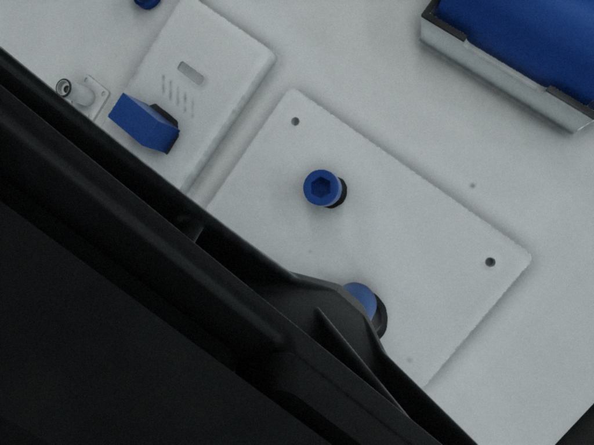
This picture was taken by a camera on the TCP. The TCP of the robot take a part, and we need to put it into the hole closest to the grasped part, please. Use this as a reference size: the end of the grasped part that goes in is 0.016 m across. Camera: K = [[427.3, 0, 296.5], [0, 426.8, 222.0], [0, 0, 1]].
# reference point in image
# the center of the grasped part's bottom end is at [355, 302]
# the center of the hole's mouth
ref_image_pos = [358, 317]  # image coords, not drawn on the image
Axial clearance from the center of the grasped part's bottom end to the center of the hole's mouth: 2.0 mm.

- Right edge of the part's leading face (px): [377, 304]
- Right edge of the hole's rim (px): [381, 318]
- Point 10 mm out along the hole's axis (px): [355, 322]
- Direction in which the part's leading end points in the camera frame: [0.33, -0.11, 0.94]
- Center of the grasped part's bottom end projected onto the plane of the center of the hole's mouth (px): [356, 301]
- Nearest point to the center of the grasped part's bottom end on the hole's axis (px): [358, 318]
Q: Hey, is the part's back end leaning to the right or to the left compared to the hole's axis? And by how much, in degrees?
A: Left, 4 degrees
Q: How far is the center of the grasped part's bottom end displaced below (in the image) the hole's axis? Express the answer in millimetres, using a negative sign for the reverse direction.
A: -5.8
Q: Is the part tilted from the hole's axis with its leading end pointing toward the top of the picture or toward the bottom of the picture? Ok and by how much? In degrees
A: Up, 7 degrees
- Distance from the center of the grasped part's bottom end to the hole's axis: 5.9 mm
